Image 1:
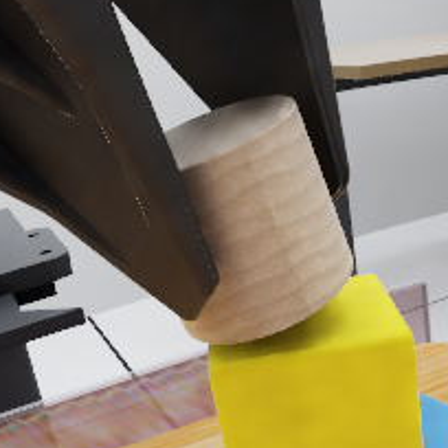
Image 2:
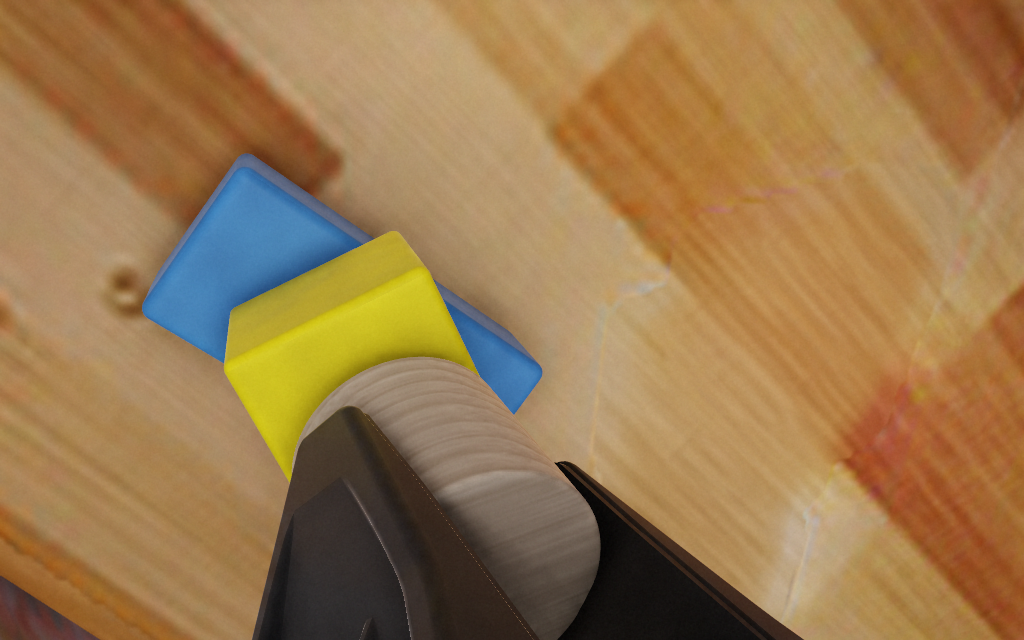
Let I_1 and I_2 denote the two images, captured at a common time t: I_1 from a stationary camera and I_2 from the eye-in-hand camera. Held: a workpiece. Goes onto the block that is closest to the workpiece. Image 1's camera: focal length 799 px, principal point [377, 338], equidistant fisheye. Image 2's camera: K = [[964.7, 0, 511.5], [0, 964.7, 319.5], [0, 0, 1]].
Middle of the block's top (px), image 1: [300, 313]
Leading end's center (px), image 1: [267, 291]
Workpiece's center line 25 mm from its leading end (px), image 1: [211, 157]
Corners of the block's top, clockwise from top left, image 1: [206, 298], [376, 270], [415, 331], [205, 368]
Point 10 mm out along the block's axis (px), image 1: [292, 258]
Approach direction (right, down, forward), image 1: [0.10, 0.91, 0.41]
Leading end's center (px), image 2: [402, 455]
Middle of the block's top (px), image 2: [377, 415]
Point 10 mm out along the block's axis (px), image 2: [386, 442]
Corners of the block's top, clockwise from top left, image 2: [218, 367], [426, 264], [520, 458], [331, 557]
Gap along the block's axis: 5 mm
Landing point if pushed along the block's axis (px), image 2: [397, 441]
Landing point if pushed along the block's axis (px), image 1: [272, 320]

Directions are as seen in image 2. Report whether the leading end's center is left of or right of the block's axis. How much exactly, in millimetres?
Right, 1 mm

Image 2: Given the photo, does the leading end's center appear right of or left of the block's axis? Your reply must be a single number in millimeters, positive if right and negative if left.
1

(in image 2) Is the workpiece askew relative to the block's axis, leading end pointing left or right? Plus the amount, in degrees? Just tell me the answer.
Left, 7 degrees

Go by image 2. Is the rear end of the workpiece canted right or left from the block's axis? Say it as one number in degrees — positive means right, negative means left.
7

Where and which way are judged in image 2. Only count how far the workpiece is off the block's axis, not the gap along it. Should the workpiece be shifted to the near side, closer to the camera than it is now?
Yes

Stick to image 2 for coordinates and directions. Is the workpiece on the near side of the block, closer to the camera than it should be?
No

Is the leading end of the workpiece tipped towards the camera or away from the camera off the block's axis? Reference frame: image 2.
Towards

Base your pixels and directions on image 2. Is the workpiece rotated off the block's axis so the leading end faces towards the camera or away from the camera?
Towards
